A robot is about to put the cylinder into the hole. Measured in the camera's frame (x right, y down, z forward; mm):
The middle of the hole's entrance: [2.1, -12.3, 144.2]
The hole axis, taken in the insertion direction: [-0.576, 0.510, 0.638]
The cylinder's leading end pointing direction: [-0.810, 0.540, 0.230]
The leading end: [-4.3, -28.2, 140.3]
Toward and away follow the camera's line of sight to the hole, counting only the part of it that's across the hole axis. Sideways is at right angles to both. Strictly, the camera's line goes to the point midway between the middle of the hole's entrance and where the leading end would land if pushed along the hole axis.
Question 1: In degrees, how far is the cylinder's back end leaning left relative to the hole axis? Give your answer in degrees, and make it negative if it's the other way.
-11
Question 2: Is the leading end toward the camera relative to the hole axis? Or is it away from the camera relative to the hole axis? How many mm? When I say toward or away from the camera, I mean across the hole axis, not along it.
2.8 mm away
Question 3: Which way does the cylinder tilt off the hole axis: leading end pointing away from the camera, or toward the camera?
Toward
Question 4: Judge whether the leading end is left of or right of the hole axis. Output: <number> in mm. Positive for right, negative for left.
-15.9
